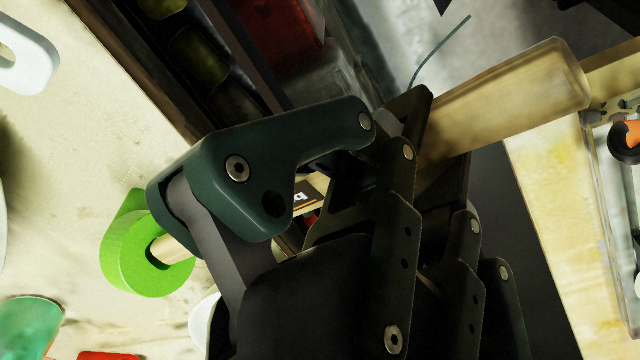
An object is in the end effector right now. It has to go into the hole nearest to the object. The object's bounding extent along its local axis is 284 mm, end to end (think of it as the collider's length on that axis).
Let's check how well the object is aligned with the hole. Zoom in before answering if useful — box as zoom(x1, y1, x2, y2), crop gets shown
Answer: zoom(110, 200, 210, 300)
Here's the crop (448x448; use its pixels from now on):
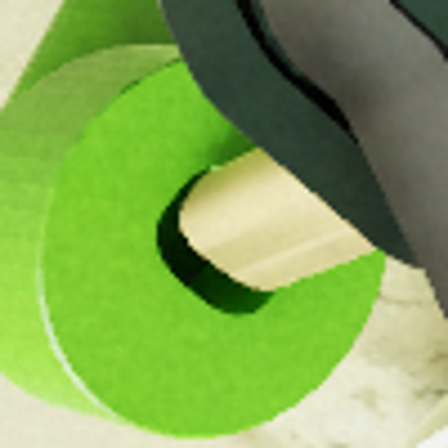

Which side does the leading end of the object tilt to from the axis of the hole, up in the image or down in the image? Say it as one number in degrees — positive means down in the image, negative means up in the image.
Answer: +14

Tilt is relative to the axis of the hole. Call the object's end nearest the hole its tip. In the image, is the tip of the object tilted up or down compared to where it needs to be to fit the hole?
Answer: down

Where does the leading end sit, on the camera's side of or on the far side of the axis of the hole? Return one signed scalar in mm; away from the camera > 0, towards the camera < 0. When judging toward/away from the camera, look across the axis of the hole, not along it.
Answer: -0.9

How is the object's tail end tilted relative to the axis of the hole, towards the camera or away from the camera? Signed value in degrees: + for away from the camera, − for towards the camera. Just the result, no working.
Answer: -10

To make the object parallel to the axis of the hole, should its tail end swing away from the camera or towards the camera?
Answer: away

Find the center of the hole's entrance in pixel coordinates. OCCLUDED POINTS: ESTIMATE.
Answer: (228, 242)

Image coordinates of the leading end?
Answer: (245, 229)

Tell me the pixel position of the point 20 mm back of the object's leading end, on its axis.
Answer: (300, 205)

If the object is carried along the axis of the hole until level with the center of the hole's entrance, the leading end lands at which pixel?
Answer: (227, 227)

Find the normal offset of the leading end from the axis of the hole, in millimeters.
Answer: 2.6 mm
